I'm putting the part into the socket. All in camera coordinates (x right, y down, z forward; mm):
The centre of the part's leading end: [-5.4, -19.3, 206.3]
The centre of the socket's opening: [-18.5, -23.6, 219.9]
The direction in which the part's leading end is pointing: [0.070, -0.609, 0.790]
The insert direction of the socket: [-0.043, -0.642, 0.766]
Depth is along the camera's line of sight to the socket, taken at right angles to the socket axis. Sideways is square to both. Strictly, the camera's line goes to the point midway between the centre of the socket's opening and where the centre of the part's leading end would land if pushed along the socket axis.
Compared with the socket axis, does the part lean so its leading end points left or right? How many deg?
7° right
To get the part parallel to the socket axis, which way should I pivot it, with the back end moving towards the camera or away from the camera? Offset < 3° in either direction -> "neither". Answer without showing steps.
neither
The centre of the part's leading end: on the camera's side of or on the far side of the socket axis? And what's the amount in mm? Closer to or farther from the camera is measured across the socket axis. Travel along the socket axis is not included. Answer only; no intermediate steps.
5.9 mm to the camera's side
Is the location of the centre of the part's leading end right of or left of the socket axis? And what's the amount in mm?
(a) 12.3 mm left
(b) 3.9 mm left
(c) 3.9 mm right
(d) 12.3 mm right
d
